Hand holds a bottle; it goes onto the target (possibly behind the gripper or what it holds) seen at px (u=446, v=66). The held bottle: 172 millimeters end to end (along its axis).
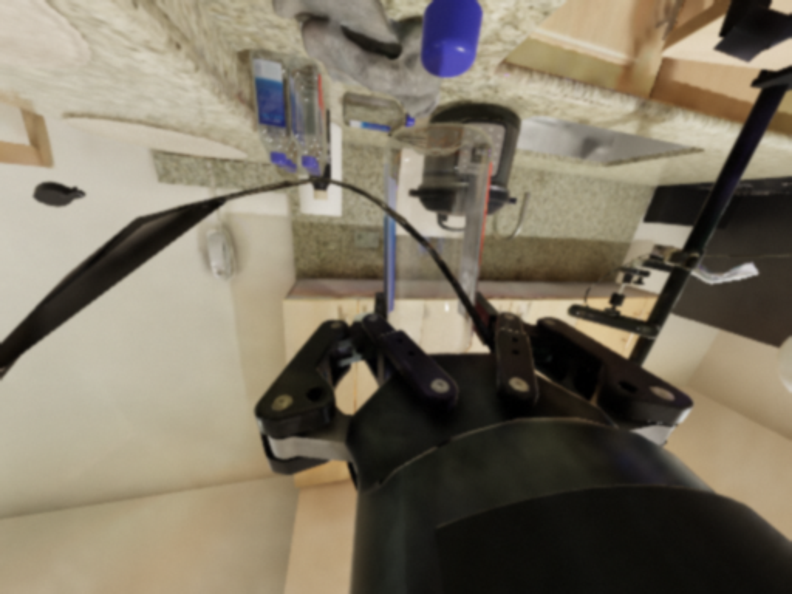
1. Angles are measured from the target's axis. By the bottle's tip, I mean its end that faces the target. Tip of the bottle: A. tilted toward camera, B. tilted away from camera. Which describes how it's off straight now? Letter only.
B
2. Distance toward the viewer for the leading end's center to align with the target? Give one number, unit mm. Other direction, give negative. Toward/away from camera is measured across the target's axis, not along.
-4.1
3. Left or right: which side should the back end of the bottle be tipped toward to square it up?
Left
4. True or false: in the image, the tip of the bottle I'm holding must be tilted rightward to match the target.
True
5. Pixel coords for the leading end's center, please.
[436, 138]
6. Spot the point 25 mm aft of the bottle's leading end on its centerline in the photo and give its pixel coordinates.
[433, 184]
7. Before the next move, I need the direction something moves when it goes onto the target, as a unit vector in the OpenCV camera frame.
[0.08, -0.94, -0.34]
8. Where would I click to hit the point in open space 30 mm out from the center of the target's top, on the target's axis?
[439, 129]
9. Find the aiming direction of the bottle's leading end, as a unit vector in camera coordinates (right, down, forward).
[0.01, -0.96, -0.28]
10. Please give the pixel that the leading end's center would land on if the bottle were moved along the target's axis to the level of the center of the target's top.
[445, 61]
